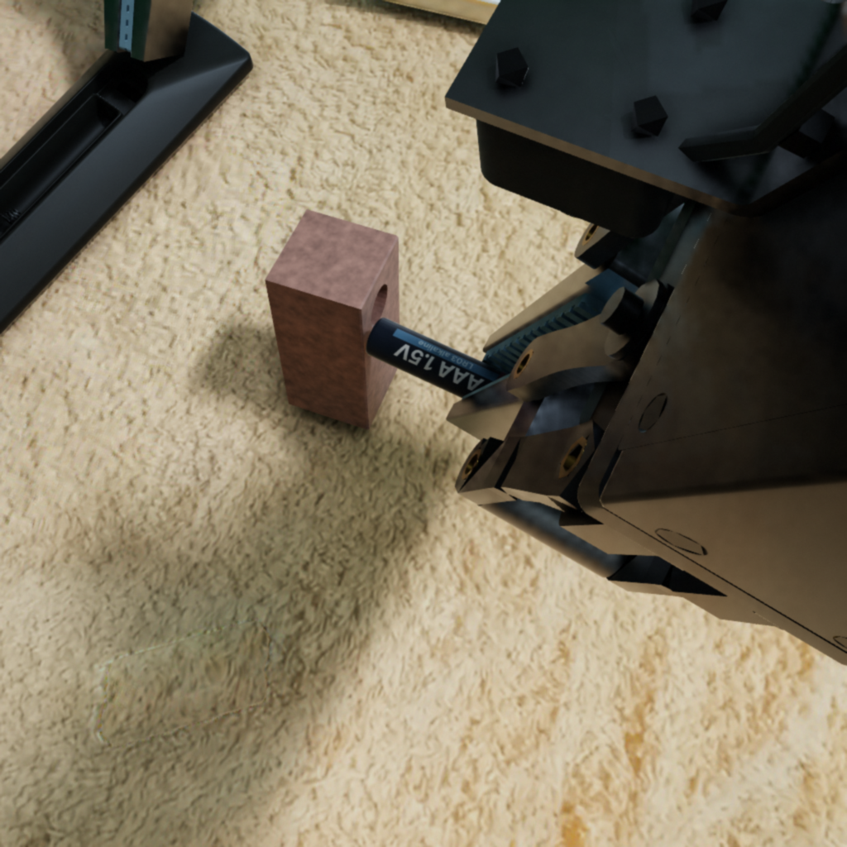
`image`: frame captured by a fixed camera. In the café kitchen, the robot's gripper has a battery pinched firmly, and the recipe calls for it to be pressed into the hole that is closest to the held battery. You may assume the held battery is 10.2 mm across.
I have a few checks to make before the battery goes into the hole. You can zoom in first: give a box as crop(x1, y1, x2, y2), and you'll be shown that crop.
crop(290, 220, 530, 460)
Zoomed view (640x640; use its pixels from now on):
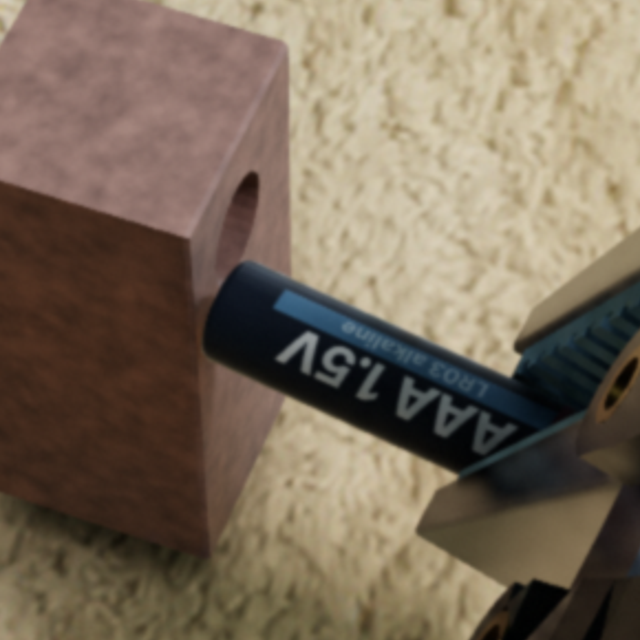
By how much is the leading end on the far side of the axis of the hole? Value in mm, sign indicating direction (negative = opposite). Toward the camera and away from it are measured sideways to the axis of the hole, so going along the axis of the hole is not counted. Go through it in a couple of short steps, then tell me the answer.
Leading end at (223,307), hole at (237,228)
Gap along the axis ≈ 2.9 mm
Pushed straight in, it lands at (195,298)
Its miss has a component of 20.2 px closer to the camera
Scale that way ≈ 2.62 px/mm
Offset = 20.2 / 2.62 = 7.7 mm
=> -7.7
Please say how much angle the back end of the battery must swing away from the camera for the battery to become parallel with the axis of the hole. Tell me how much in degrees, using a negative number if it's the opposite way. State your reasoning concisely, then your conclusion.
If it were straight, the battery would be seen about 76° from end-on
It's seen about 73° from end-on
Its back end leans 76 - 73 = 3° closer to the camera, so its leading end points farther from the camera
=> +3
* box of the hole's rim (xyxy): [215, 170, 259, 285]
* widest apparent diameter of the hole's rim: 119 px
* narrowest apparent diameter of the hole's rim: 29 px
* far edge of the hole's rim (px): (251,233)
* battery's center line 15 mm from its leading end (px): (363,371)
